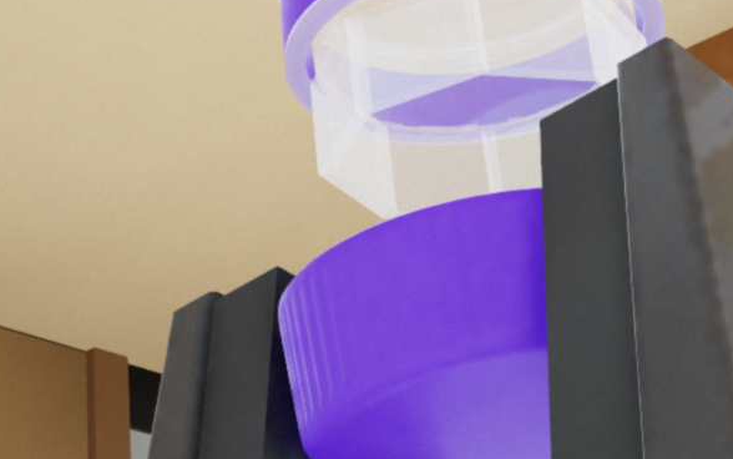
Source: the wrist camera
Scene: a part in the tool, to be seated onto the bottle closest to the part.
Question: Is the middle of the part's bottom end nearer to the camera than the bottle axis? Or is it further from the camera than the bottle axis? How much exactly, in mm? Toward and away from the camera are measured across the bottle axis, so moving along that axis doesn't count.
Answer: further, 5.0 mm

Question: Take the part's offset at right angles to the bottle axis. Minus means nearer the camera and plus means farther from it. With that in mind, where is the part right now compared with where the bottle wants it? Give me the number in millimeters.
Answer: +5.0 mm

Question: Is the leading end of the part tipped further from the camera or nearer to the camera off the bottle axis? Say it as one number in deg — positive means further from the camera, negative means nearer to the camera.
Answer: -1

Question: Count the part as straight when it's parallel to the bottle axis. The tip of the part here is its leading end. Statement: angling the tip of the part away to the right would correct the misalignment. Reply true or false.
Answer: true

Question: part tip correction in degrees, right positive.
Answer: 3

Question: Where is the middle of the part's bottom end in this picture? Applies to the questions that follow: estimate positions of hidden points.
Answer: (485, 279)

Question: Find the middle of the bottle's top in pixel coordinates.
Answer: (491, 149)

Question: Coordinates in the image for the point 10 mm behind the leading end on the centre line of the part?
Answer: (507, 399)

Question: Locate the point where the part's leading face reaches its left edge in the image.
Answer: (279, 320)

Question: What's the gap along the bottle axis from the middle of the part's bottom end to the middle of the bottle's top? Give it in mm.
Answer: 8.8 mm

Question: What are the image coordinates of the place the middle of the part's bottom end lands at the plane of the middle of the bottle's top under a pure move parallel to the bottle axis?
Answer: (471, 180)

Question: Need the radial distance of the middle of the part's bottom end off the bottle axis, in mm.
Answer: 5.3 mm
